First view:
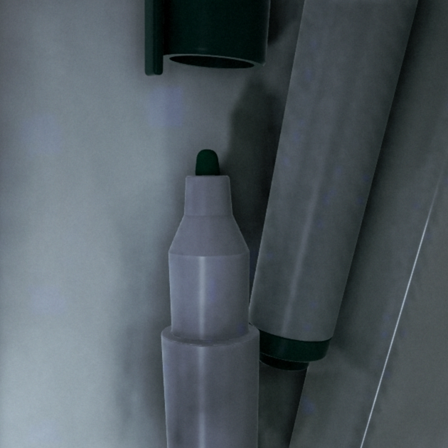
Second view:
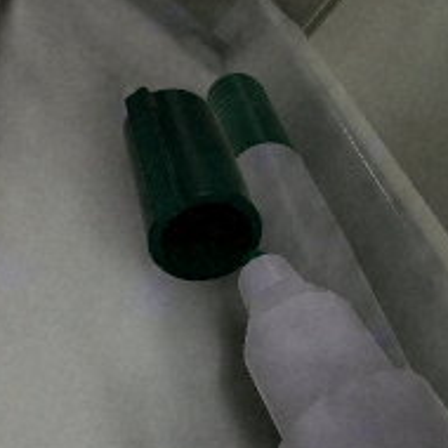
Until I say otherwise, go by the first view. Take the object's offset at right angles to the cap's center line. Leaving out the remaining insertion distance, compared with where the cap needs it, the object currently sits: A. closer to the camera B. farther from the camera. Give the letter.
A

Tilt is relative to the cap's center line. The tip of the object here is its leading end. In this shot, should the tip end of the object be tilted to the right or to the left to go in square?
It should be tilted to the right.

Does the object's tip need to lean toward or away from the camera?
It needs to lean toward the camera.

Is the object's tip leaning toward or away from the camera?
It's leaning away from the camera.
